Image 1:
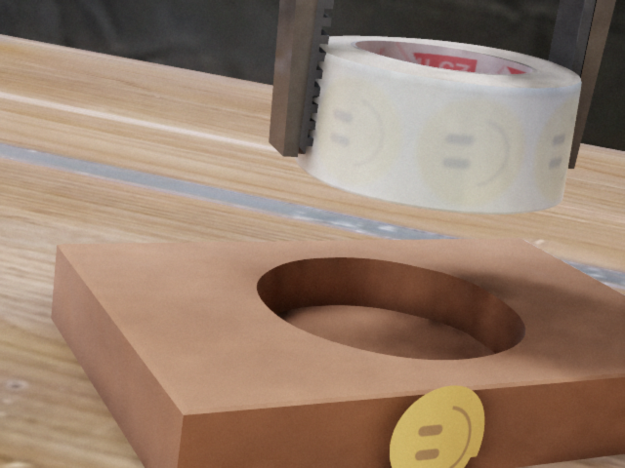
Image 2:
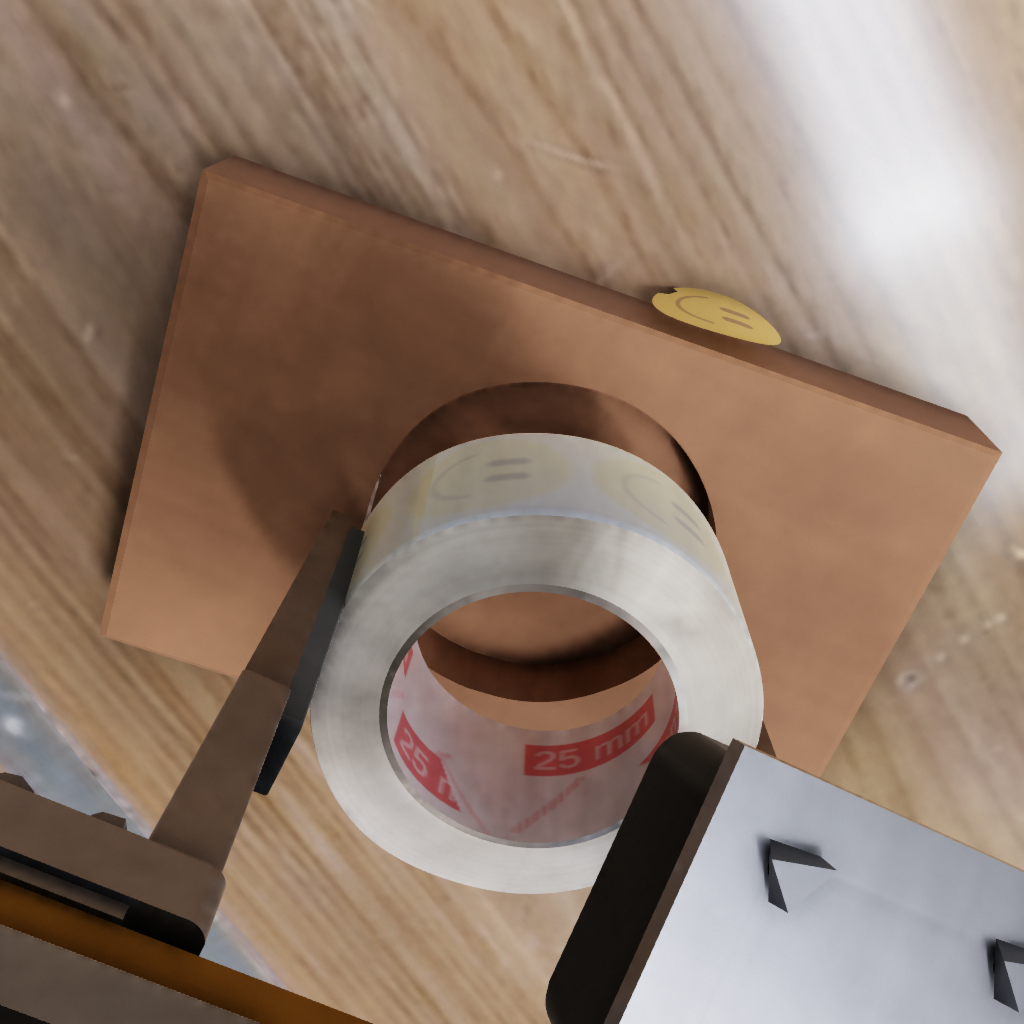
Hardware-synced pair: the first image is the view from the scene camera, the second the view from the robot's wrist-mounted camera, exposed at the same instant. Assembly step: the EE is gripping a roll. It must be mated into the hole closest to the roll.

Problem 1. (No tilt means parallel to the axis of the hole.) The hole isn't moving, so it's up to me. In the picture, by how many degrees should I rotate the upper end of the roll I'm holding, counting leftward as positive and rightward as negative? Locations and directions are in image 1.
-2°
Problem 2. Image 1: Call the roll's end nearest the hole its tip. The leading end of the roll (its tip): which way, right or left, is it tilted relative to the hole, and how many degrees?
Right, 2°
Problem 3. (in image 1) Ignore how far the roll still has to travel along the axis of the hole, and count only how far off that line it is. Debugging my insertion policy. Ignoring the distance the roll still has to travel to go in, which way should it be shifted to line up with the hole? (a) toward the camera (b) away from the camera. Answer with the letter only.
b
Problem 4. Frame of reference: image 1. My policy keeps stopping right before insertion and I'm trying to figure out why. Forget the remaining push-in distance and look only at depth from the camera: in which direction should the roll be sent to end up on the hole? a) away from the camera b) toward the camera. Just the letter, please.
a
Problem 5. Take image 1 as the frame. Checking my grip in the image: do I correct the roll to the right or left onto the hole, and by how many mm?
Left, 3.7 mm
